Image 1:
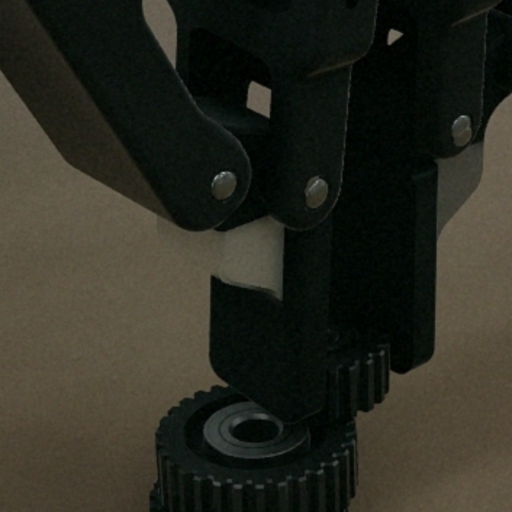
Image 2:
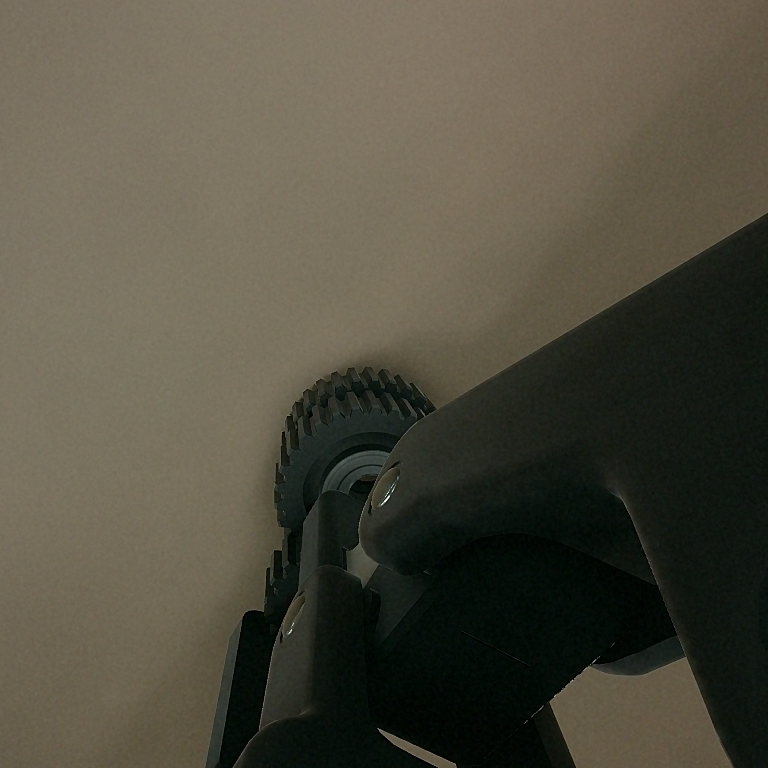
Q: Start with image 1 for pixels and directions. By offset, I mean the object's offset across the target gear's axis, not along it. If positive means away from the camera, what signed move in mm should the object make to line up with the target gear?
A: -11.2 mm
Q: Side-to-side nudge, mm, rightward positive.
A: -11.3 mm
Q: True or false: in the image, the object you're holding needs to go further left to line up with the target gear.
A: True
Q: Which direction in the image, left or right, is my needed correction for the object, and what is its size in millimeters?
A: Left, 11.3 mm
